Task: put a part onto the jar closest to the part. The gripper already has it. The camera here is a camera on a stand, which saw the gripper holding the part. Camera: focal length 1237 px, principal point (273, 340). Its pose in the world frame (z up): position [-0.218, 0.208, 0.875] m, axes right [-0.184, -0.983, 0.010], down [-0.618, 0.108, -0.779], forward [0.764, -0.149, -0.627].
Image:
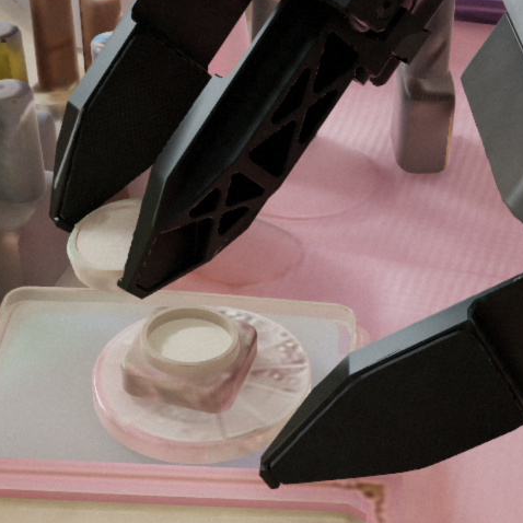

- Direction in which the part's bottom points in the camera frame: [0.17, 0.73, 0.66]

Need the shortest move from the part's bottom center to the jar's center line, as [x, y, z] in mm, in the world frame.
[-5.1, -12.6, 0.0]

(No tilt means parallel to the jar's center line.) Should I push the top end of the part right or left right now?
Right
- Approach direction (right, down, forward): [-0.01, 0.78, 0.63]

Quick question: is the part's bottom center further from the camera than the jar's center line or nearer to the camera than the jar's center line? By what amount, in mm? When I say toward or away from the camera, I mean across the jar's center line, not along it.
Further, 4.1 mm

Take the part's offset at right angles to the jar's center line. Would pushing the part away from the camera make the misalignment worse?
Yes

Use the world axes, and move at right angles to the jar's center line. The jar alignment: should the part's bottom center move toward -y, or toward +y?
-y
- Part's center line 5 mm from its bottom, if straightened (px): (131, 236)

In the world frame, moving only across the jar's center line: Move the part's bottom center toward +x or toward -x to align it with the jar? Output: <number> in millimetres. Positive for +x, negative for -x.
-5.1

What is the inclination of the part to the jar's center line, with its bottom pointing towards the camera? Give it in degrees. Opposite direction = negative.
-2.3
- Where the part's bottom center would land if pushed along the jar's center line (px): (138, 327)
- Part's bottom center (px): (133, 253)
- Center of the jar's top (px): (189, 334)

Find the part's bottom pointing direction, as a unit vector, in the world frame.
[0.03, -0.19, -0.98]

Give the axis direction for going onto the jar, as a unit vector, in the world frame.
[0.00, 0.00, -1.00]
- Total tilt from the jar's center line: 10.9°
